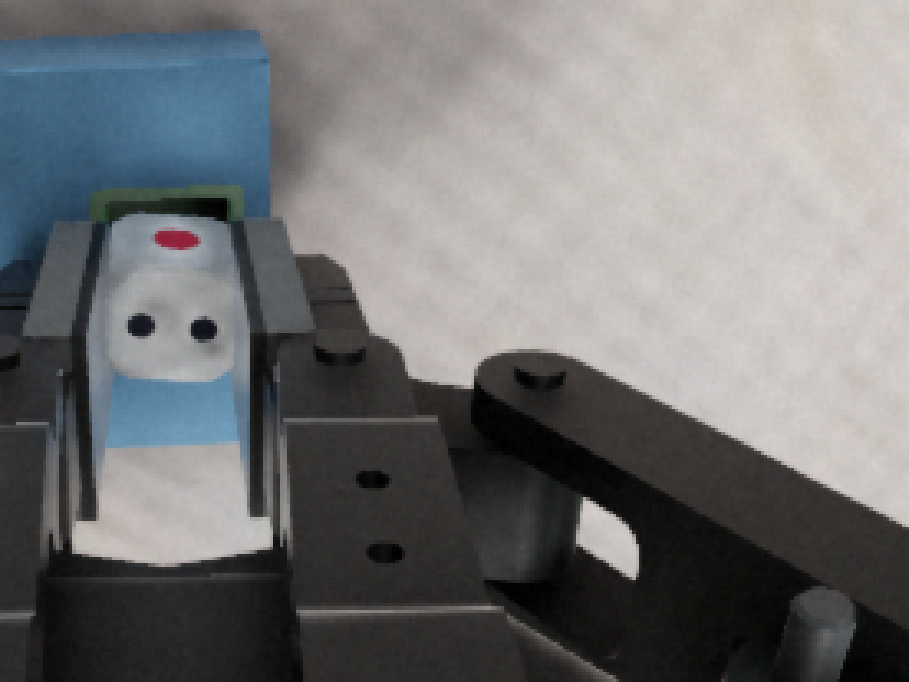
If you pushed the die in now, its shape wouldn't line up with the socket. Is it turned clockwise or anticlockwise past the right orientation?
It's turned clockwise past it.

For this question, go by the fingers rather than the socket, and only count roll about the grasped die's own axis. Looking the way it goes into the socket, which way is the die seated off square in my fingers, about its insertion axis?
Clockwise

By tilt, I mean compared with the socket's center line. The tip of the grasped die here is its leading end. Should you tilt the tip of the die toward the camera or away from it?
away

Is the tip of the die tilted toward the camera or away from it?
toward

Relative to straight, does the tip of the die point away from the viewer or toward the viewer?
toward
